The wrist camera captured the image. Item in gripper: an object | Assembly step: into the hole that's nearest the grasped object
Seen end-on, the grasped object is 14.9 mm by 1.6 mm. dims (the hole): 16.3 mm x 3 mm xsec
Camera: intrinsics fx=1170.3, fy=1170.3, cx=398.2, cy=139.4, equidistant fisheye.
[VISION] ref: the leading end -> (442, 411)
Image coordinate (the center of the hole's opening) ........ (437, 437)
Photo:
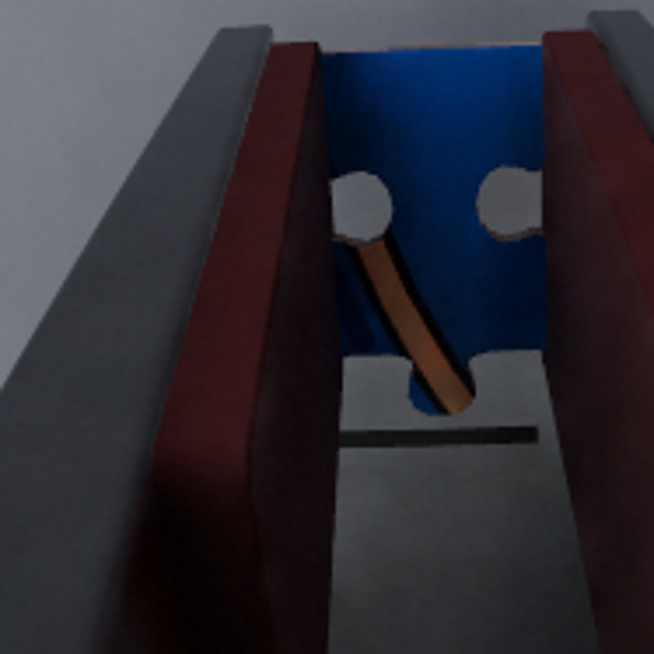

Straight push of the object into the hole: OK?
No. Twist the object 3° anticlockwise, as seen from its tail end. Move the object 10.7 mm away from the viewer. Then slide it straight in.
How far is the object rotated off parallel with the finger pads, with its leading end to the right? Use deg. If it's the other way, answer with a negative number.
0
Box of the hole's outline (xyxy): [333, 425, 542, 448]
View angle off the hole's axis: 63°
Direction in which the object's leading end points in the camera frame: [0.05, 0.97, 0.22]
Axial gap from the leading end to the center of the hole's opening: 7.5 mm
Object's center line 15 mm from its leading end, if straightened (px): (440, 199)
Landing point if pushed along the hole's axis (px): (443, 506)
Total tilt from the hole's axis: 2°
